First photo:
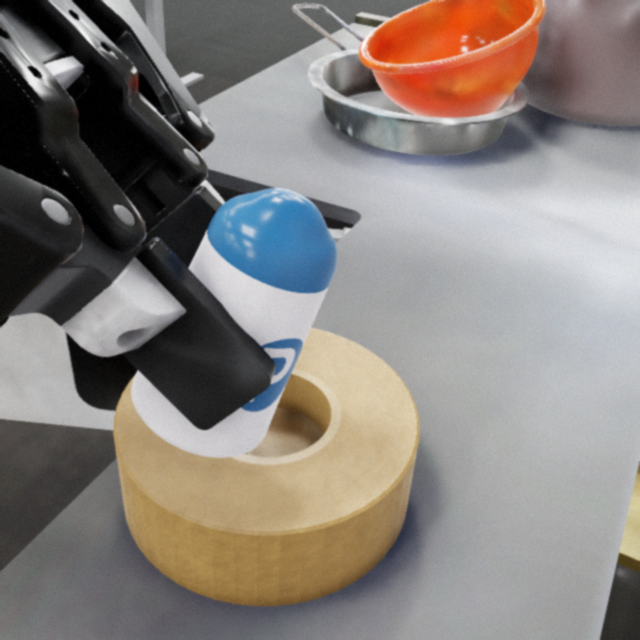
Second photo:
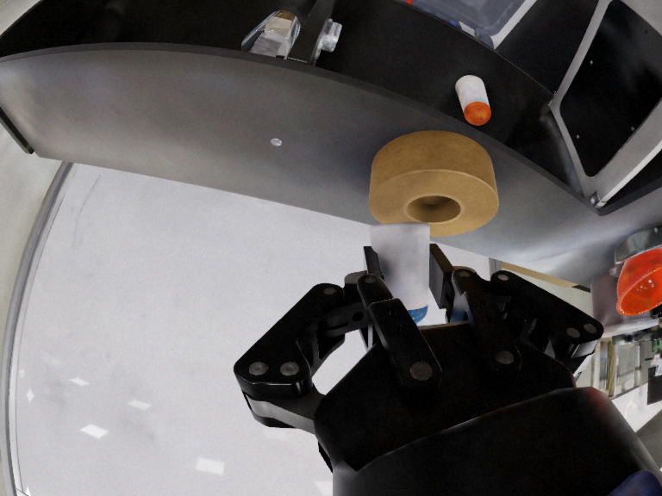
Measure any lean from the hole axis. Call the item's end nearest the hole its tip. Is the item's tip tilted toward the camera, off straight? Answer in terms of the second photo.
Yes.

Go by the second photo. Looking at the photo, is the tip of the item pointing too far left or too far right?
It's pointing too far left.

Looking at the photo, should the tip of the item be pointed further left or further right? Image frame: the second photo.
It should be pointed further right.

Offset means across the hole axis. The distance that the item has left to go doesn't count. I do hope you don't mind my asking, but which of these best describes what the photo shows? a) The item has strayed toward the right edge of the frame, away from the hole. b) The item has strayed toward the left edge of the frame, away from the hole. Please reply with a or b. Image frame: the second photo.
b

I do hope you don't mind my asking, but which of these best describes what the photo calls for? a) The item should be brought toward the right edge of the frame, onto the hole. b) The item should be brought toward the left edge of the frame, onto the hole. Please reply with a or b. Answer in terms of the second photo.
a

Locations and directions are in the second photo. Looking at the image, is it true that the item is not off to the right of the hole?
Yes

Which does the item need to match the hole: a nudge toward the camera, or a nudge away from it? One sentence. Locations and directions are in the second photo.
It needs a nudge away from the camera.

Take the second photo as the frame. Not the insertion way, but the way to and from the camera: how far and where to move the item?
17.7 mm farther from the camera

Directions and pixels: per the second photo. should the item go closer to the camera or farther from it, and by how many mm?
farther from the camera, 17.7 mm
